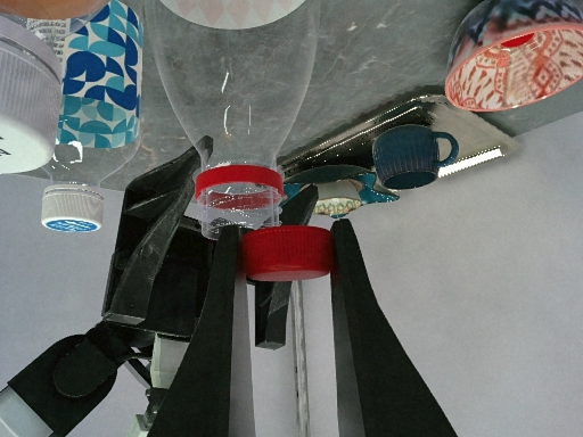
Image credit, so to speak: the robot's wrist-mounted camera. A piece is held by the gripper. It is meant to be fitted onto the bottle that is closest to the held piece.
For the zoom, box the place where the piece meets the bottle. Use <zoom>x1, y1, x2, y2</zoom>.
<zoom>170, 110, 440, 380</zoom>
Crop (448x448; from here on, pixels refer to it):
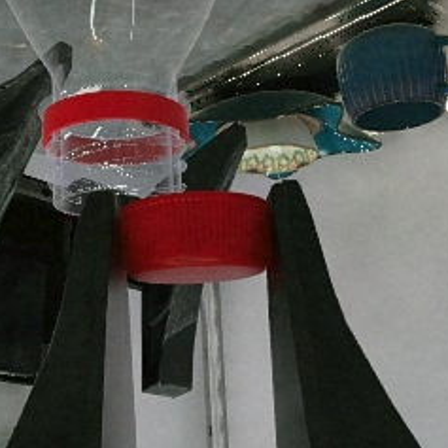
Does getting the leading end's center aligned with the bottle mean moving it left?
Yes
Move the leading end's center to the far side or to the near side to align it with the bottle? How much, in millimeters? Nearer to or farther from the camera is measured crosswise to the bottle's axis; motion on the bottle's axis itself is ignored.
3 mm to the near side
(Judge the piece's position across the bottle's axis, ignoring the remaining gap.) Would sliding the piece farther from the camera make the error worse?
Yes
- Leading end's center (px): [195, 209]
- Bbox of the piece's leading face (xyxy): [121, 190, 269, 225]
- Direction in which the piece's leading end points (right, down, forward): [-0.05, -0.96, 0.27]
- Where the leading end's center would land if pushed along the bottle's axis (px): [194, 204]
